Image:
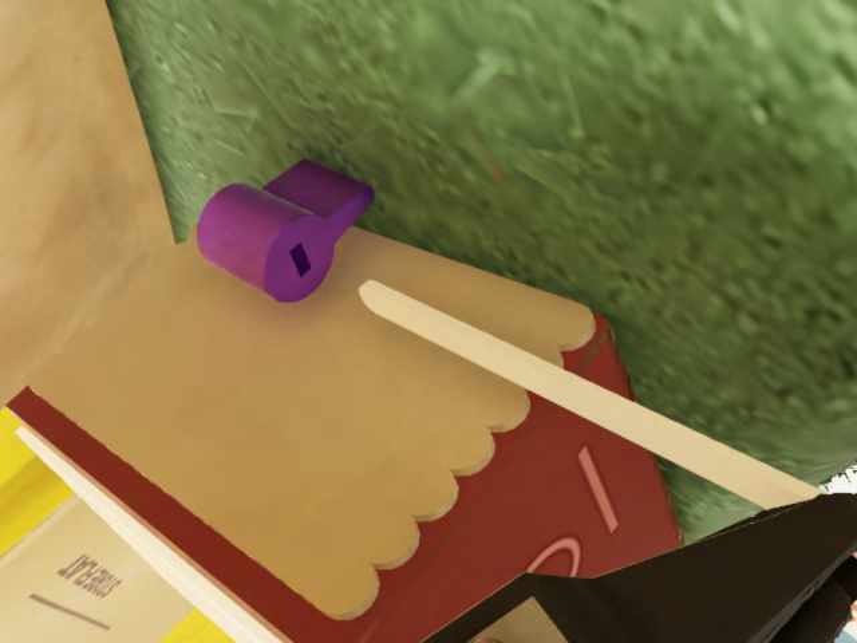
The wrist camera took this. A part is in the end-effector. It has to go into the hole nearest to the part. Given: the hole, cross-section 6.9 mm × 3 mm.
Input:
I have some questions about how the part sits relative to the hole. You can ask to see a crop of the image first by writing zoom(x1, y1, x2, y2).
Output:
zoom(220, 110, 530, 420)
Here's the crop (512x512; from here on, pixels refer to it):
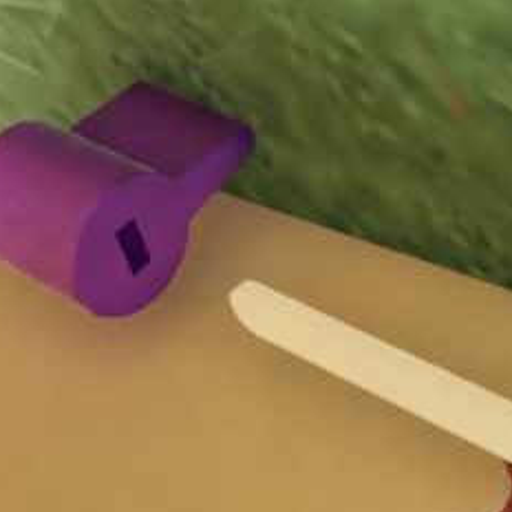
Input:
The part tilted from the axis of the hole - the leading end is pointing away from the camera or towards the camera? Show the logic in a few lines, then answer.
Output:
Leading end at [237, 299]
30 mm back along its center line: [448, 401]
If it were straight, that would be at [464, 415]
The difference has a component of 18.0 px towards the camera
At about 5.24 px/mm, that's 18.0 / 5.24 = 3.4 mm
Its tail end leans asin(3.4 / 30) = 7° that way, so its leading end points away from the camera
Answer: away
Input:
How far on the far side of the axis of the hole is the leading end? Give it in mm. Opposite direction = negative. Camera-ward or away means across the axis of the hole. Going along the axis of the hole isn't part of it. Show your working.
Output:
Leading end at [237, 299], hole at [133, 247]
Gap along the axis ≈ 19.3 mm
Pushed straight in, it lands at [114, 236]
Its miss has a component of 22.0 px towards the camera
Scale that way ≈ 6.1 px/mm
Offset = 22.0 / 6.1 = 3.6 mm
Answer: -3.6
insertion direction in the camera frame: [-0.74, -0.38, 0.55]
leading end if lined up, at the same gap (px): [255, 309]
